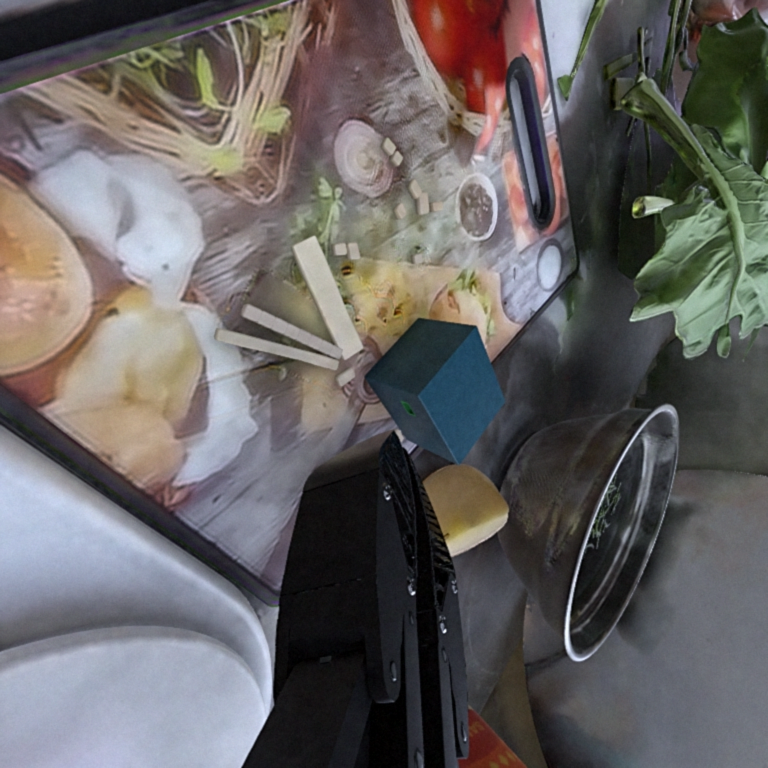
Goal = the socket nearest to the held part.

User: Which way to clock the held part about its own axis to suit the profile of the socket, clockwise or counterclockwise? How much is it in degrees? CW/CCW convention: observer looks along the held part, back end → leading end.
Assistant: Hard to tell from this view: somewhere between 7° clockwise and 23° counterclockwise. I'd look again from closer, or from another side.

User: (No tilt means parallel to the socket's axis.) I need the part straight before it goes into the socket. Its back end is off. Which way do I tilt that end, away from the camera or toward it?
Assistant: Away from the camera.

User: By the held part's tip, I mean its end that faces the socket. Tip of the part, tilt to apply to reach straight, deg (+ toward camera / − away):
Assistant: 7°

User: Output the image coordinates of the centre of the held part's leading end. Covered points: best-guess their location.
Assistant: (399, 432)

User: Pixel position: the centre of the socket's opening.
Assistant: (408, 408)

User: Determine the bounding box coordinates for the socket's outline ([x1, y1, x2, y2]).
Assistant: [401, 401, 414, 415]

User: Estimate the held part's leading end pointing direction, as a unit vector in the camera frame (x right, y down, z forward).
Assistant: [0.61, -0.65, 0.45]

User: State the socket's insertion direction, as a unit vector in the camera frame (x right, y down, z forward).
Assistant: [0.63, -0.70, 0.34]

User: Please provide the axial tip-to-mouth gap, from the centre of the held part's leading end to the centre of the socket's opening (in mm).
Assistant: 11 mm

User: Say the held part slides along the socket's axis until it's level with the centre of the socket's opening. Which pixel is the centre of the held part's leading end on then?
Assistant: (413, 415)
